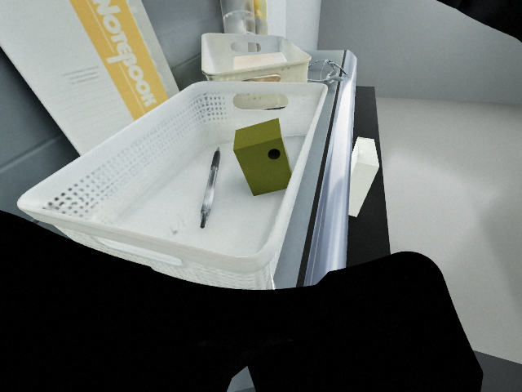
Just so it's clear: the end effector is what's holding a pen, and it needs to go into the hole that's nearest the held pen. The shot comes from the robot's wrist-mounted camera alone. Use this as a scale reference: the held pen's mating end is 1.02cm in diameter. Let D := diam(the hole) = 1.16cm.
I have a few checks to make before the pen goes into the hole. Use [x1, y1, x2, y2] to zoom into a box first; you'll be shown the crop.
[140, 130, 360, 350]
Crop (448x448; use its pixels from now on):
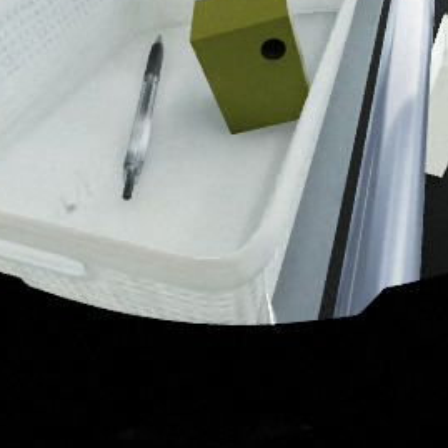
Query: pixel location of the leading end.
(265, 293)
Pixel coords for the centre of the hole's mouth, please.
(273, 49)
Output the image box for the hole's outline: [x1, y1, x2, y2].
[260, 38, 286, 60]
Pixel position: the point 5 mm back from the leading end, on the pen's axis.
(265, 310)
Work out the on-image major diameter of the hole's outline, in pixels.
26
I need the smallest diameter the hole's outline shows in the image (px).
21
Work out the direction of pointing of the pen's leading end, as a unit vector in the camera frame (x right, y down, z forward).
[-0.02, -0.69, 0.72]
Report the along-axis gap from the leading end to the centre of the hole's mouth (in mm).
116.0
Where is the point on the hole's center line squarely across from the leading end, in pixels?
(297, 281)
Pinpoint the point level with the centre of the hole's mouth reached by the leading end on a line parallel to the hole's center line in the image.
(253, 62)
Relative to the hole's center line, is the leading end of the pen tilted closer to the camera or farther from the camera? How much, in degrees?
Hard to tell from this view: probably between 7° closer and 25° farther. A closer look or another angle would help.
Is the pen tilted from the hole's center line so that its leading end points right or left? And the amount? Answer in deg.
Can't tell exactly from this view: somewhere between 22° left and 8° right. A closer look or another angle would help.
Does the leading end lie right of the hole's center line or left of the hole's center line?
left
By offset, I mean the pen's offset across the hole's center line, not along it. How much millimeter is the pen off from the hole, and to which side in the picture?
9.4 mm to the left
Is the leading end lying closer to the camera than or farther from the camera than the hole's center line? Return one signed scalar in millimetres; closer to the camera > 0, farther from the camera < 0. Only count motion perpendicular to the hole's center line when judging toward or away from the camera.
-6.1
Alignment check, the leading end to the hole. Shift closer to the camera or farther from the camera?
closer
